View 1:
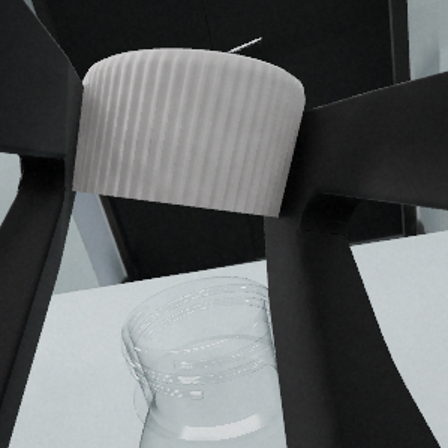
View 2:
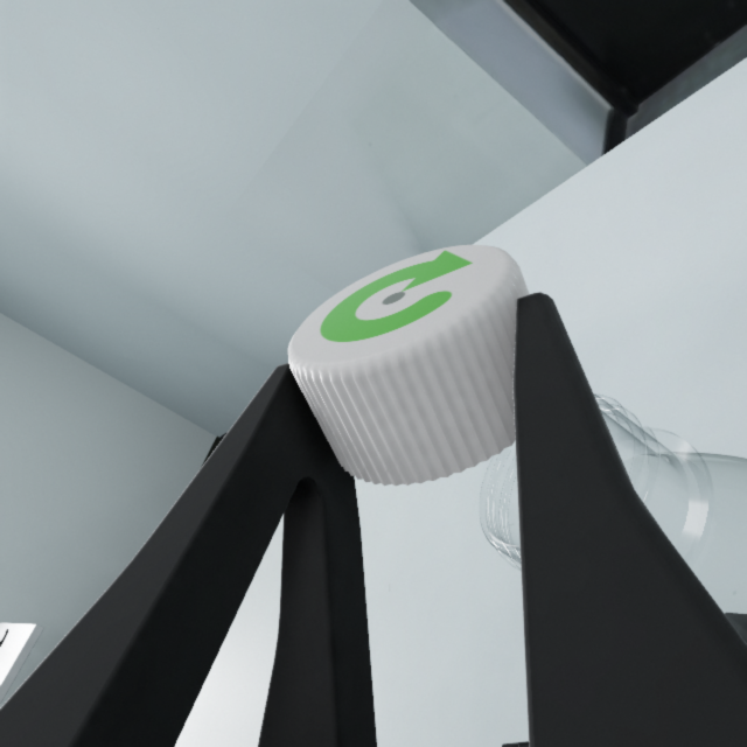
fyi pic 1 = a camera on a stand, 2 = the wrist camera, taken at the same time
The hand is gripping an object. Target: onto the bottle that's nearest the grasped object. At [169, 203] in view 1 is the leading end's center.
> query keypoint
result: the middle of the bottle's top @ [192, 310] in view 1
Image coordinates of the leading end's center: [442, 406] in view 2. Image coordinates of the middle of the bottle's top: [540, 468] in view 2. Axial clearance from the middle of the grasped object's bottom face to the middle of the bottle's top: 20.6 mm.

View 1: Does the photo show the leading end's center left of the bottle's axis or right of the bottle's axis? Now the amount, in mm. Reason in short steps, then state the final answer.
Leading end at [169, 203], bottle at [192, 310]
Gap along the axis ≈ 20.6 mm
Pushed straight on, it lands at [201, 315]
Its miss has a component of 7.6 px right
Scale that way ≈ 5.76 px/mm
Offset = 7.6 / 5.76 = 1.3 mm
=> Right, 1.3 mm
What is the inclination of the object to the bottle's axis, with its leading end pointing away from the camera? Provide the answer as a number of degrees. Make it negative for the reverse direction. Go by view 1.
-13
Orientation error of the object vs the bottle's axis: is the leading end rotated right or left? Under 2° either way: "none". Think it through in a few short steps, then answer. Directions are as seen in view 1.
Leading end at [169, 203]
10 mm back along its center line: [182, 134]
If it were straight, that would be at [151, 138]
The difference has a component of 31.0 px right
At about 7.07 px/mm, that's 31.0 / 7.07 = 4.4 mm
Its back end leans asin(4.4 / 10) = 26° that way, so its leading end points left
=> Left
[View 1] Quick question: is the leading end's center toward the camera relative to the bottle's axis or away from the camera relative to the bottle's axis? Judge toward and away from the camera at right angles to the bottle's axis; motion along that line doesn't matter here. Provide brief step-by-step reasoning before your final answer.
View 1: leading end at [169, 203], bottle at [192, 310]
View 2: leading end at [442, 406], bottle at [540, 468]
Let g be the gap along the axis, d the offset away from view 1's camera, and s the offset to the right in view 1
s ≈ 1.3 mm
In view 1 it looks 17.1 mm out along the axis: 0.89 g + 0.46 d = 17.1
In view 2 it looks 0.7 mm across the axis (down is positive): -0.61 d - 0.79 s = 0.7
Solving: g = 20.7 mm, d = -2.8 mm
=> Toward
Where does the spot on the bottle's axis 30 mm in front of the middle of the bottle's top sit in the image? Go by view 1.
[143, 144]
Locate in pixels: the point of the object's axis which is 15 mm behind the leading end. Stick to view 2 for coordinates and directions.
[400, 311]
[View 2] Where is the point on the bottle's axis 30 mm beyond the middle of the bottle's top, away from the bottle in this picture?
[384, 362]
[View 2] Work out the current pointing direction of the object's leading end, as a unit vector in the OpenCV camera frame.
[0.40, 0.82, 0.41]
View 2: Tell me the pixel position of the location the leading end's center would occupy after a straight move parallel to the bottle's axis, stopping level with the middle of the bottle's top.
[548, 478]
